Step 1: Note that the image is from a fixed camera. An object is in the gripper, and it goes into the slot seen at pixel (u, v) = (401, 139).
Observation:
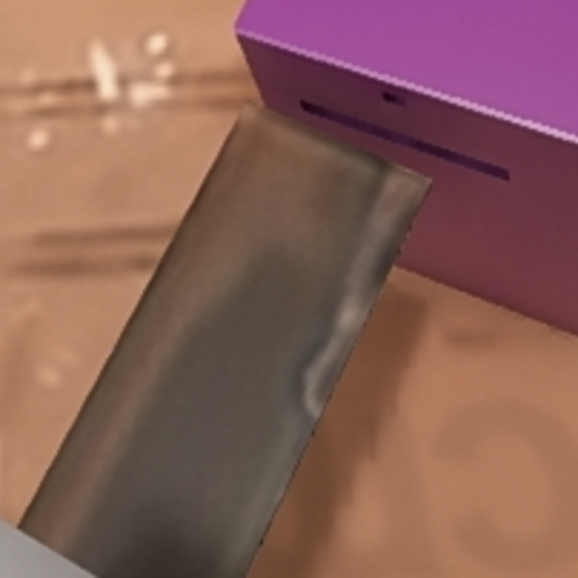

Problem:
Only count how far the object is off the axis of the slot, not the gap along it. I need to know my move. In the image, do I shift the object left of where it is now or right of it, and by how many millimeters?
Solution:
Right of it, 6.6 mm

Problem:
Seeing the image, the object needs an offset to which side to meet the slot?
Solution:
The right

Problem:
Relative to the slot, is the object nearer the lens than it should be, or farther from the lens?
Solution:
Nearer

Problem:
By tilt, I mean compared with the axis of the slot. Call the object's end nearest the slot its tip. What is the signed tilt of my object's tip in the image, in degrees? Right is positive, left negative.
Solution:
3.3°

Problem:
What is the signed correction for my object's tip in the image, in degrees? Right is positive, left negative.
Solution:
-3.3°
